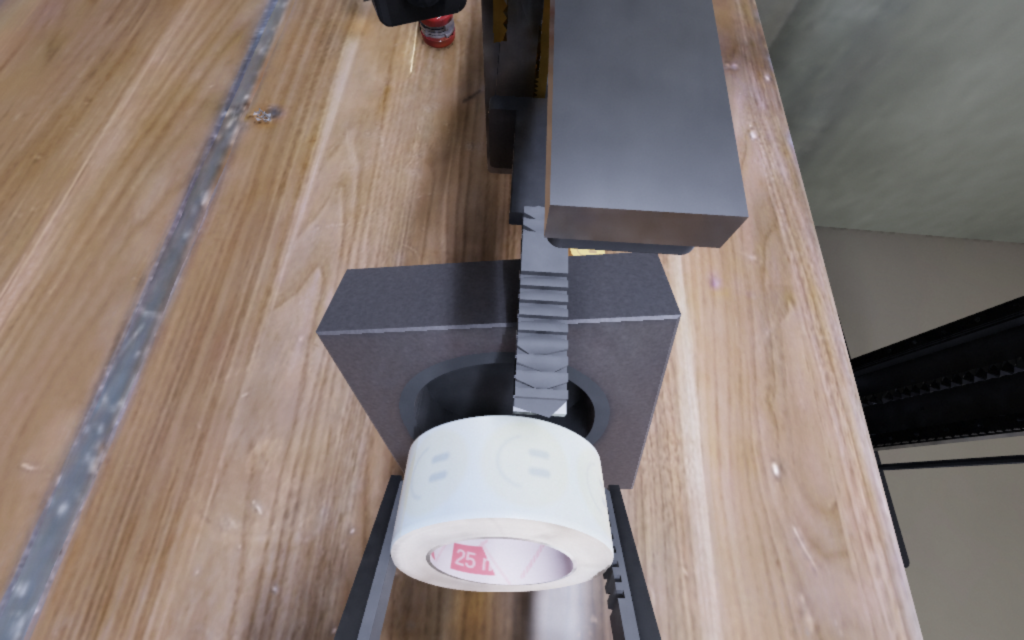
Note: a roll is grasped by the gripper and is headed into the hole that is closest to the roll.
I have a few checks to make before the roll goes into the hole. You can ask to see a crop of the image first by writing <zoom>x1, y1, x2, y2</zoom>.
<zoom>390, 240, 770, 620</zoom>
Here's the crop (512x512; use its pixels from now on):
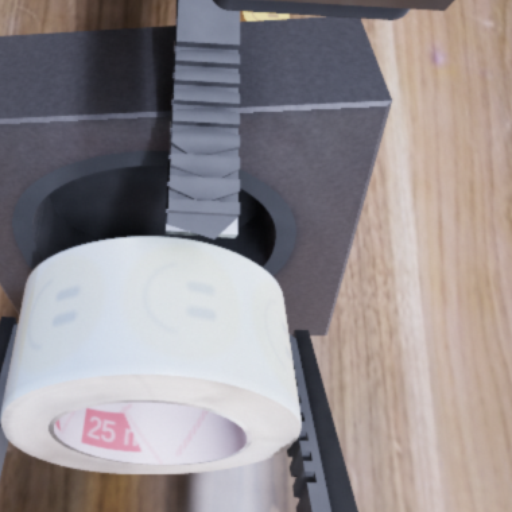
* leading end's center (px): (151, 305)
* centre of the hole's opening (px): (151, 243)
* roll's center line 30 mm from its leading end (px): (147, 436)
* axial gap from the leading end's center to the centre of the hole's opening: 0.016 m
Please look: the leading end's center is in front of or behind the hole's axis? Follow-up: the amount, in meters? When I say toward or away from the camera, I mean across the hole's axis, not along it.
behind, 0.003 m
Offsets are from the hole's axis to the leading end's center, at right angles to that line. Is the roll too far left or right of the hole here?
right
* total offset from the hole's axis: 0.003 m
